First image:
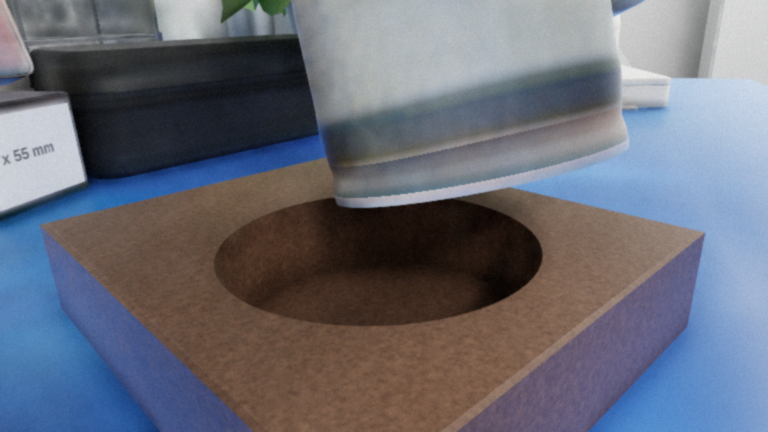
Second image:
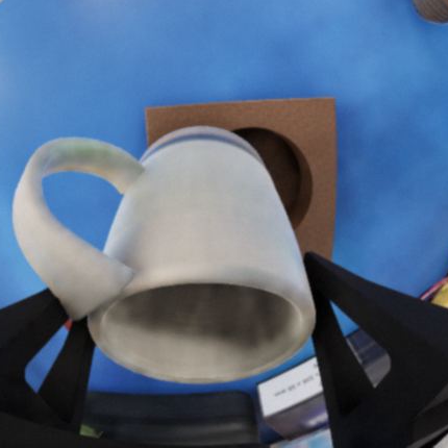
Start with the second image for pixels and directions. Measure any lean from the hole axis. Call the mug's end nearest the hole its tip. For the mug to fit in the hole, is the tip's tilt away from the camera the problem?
No

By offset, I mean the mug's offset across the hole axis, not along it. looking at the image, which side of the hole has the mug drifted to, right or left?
left

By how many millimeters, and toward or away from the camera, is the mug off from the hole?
14 mm toward the camera.

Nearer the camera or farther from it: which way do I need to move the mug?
Farther from it.

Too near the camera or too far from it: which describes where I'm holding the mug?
Too near the camera.
